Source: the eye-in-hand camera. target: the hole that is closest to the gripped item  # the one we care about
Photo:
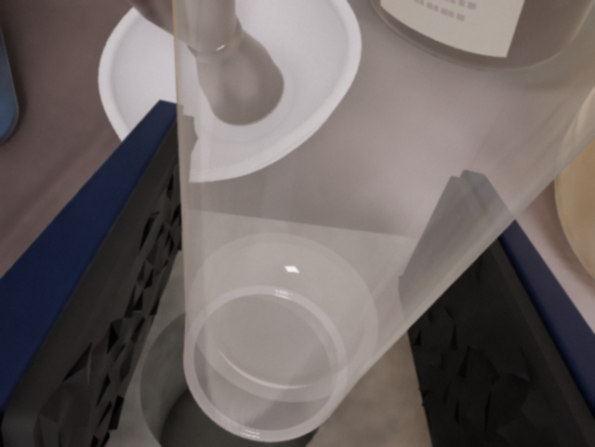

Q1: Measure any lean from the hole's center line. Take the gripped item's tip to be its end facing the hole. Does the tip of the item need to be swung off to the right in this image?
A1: Yes.
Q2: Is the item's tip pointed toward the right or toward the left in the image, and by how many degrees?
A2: Toward the left, 7°
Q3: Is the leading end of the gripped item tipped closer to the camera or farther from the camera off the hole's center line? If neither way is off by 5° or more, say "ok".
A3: ok
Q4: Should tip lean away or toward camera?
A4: toward
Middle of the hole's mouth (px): (238, 373)
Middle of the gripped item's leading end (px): (267, 357)
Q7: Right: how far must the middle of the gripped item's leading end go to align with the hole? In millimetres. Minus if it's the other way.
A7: -6
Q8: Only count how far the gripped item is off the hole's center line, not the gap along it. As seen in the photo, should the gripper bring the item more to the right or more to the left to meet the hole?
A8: It should bring it more to the left.
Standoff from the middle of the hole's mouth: 3 mm
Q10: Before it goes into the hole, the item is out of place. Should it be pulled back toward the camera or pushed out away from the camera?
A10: Pulled back
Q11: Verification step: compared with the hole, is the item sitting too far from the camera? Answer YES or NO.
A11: YES
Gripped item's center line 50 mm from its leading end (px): (332, 183)
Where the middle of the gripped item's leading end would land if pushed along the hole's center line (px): (266, 364)
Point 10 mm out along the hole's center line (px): (239, 349)
